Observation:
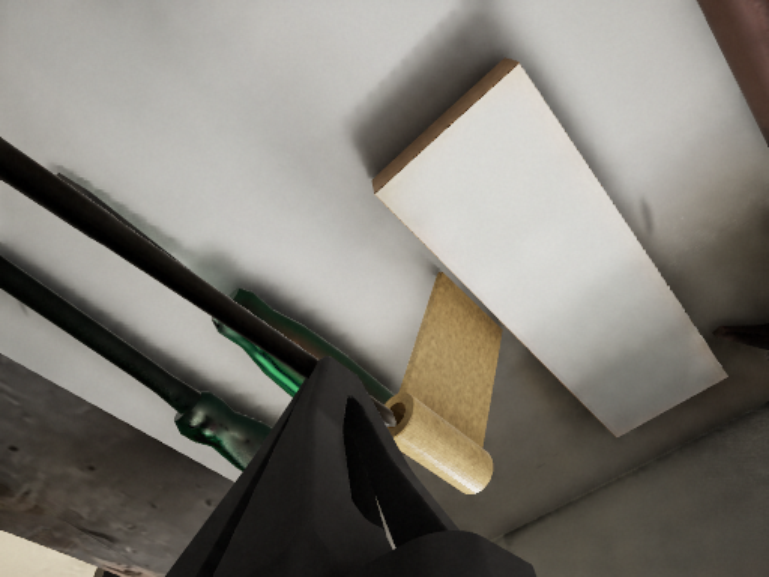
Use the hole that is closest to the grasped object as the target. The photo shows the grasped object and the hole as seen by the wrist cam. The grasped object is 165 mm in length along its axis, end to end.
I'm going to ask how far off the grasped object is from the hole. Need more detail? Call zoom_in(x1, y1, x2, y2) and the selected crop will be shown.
zoom_in(330, 360, 490, 520)
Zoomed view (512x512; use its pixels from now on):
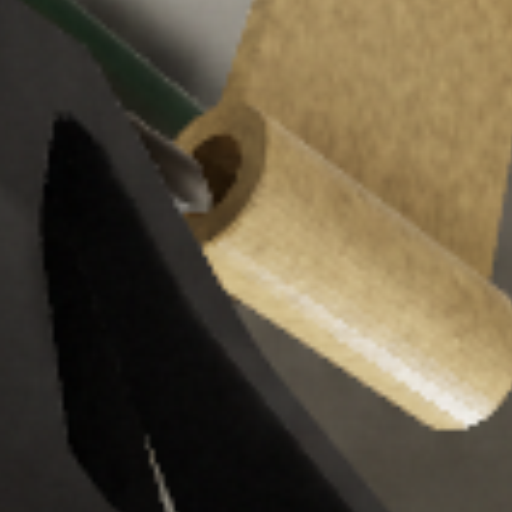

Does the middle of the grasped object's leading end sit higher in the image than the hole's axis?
no

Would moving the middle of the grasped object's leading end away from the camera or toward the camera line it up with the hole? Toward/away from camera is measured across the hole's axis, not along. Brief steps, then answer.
Leading end at (205, 203), hole at (207, 174)
Gap along the axis ≈ 1.4 mm
Pushed straight in, it lands at (214, 210)
Its miss has a component of 25.6 px toward the camera
Scale that way ≈ 5.64 px/mm
Offset = 25.6 / 5.64 = 4.5 mm
So: away
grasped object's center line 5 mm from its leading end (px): (174, 183)
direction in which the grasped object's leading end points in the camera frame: [0.64, 0.58, 0.51]
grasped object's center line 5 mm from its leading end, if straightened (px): (172, 180)
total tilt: 6 deg
